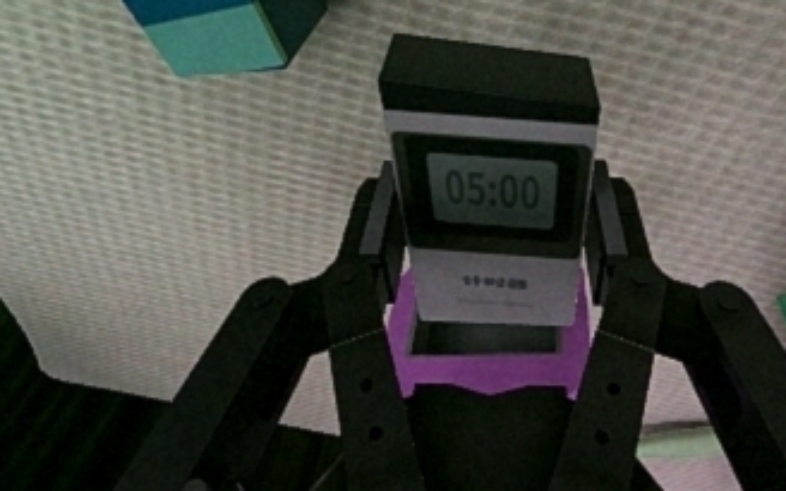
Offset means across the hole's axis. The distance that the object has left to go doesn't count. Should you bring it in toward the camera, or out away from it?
Out away from it
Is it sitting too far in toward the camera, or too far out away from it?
Too far in toward the camera
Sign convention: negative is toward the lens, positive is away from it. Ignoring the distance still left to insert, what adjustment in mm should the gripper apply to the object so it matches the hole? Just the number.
10
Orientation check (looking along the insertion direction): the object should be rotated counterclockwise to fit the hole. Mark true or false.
False
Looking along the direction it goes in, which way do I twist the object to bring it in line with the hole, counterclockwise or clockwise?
Twist it 2° clockwise.
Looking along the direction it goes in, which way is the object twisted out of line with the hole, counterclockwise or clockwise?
It's twisted 2° counterclockwise out of line.
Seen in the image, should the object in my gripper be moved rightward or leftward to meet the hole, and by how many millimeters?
Leftward, 8 mm
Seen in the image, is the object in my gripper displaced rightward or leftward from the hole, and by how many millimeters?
Rightward, 8 mm
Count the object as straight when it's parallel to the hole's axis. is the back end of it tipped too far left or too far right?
right
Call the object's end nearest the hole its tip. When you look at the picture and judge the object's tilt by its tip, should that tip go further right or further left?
The tip should go further right.
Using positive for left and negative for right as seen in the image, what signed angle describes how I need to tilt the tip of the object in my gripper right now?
-11°
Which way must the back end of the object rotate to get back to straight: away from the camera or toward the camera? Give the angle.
Away from the camera, 5°
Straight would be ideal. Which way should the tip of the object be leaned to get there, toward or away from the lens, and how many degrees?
Toward the lens, 5°
